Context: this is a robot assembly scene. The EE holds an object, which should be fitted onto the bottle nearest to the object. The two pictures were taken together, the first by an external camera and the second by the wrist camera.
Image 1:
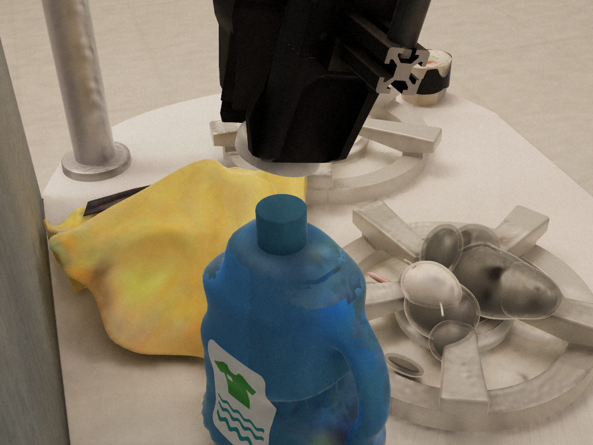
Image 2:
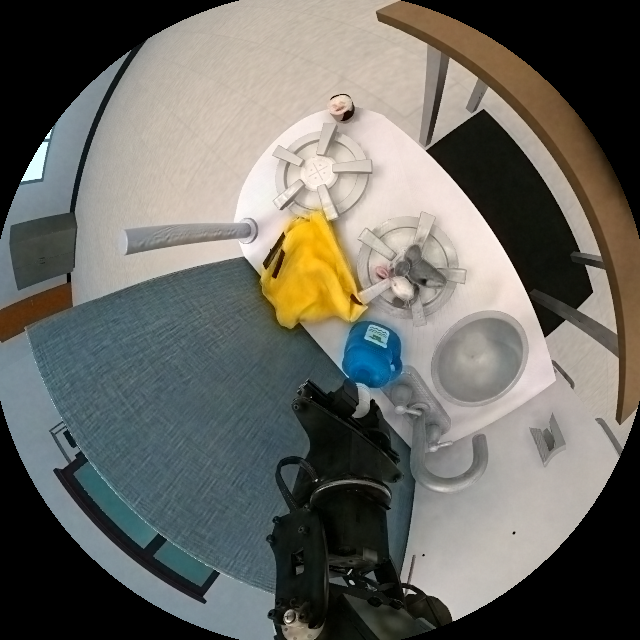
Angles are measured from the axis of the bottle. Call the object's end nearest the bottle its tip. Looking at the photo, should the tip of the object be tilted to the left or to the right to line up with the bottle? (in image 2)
To the right.

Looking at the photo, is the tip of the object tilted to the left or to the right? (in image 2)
To the left.

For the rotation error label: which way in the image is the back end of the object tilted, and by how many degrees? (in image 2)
Right, 11°

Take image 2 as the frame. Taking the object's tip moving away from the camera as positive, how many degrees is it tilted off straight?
12°

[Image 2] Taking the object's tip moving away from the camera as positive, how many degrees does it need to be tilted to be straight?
-12°

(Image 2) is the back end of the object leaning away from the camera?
no

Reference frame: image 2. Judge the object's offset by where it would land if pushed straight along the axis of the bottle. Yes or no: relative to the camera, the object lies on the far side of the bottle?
Yes

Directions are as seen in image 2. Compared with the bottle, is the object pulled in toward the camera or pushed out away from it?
Pushed out

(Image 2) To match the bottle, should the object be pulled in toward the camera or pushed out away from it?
Pulled in
